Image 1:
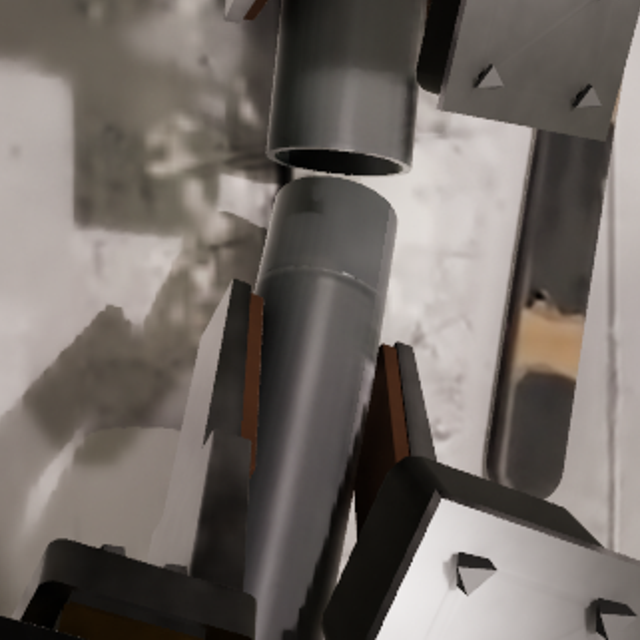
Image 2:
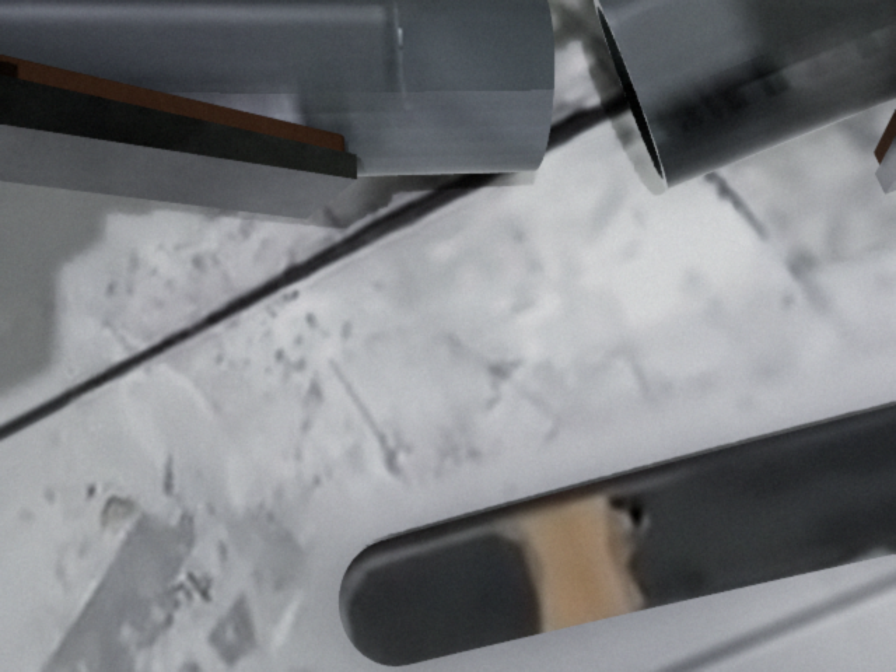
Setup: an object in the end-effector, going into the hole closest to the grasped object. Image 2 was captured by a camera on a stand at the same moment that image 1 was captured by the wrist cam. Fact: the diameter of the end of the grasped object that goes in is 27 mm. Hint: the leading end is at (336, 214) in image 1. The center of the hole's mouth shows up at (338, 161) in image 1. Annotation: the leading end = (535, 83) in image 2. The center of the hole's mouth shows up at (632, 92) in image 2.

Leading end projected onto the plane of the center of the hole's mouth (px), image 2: (618, 46)
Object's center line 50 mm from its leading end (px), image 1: (287, 427)
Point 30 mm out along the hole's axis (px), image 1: (324, 293)
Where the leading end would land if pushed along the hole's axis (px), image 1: (342, 152)

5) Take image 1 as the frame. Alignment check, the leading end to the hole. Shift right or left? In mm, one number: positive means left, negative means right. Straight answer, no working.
0.7

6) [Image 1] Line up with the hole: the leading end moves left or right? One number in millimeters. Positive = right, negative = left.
-0.7
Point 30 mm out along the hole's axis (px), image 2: (461, 166)
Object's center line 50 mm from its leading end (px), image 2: (202, 79)

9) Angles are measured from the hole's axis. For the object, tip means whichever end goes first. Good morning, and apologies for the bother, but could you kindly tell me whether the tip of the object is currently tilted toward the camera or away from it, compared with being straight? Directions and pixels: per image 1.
Away

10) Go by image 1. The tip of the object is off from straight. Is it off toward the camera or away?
away

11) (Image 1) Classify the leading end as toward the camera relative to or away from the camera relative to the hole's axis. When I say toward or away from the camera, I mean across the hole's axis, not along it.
Toward

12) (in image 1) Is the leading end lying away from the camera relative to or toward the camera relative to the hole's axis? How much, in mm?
Toward, 10.9 mm

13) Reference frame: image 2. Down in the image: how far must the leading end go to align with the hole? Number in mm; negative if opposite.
7.4

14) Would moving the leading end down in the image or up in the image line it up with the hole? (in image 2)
Down
